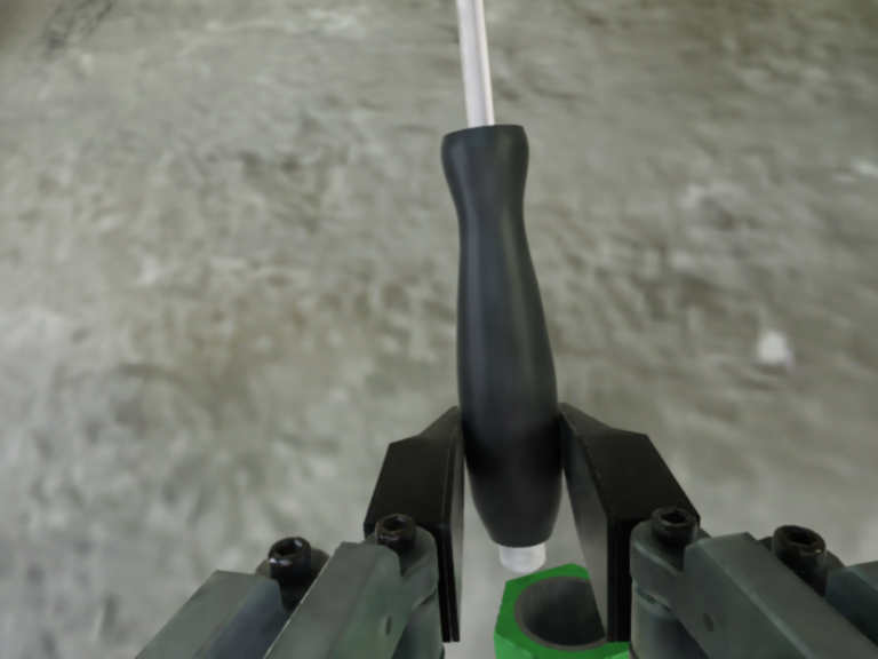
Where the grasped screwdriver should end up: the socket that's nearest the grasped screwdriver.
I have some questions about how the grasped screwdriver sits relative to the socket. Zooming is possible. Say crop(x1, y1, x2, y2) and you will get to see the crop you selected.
crop(340, 189, 810, 659)
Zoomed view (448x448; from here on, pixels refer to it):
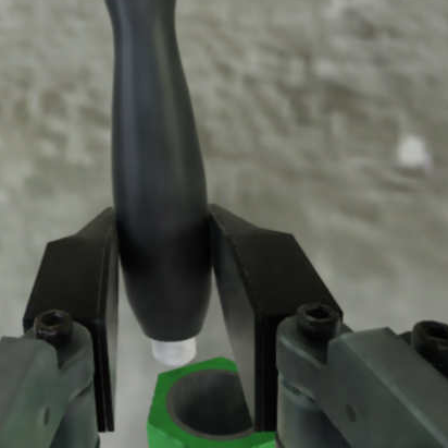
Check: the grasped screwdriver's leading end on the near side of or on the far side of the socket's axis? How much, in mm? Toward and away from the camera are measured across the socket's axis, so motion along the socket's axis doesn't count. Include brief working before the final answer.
Leading end at [174, 354], socket at [217, 401]
Gap along the axis ≈ 14.7 mm
Pushed straight in, it lands at [179, 407]
Its miss has a component of 4.9 px to the near side
Scale that way ≈ 2.81 px/mm
Offset = 4.9 / 2.81 = 1.7 mm
Answer: near side, 1.7 mm
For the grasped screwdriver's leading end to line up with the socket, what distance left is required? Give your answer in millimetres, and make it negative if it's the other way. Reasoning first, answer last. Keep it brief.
Leading end at [174, 354], socket at [217, 401]
Gap along the axis ≈ 14.7 mm
Pushed straight in, it lands at [179, 407]
Its miss has a component of 37.9 px left
Scale that way ≈ 4.06 px/mm
Offset = 37.9 / 4.06 = 9.3 mm
Answer: -9.3
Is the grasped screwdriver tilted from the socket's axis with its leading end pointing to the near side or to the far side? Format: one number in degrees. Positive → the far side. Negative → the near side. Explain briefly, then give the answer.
Leading end at [174, 354]
50 mm back along its center line: [155, 153]
If it were straight, that would be at [155, 156]
The difference has a component of 3.4 px to the far side
At about 1.14 px/mm, that's 3.4 / 1.14 = 3.0 mm
Its rear end leans asin(3.0 / 50) = 3° that way, so its leading end points to the near side
Answer: -3
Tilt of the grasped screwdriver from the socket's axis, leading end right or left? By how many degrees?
0 deg
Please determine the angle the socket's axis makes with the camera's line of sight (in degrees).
52 deg
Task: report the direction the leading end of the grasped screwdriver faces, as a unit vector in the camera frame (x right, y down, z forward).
[0.11, 0.98, 0.15]
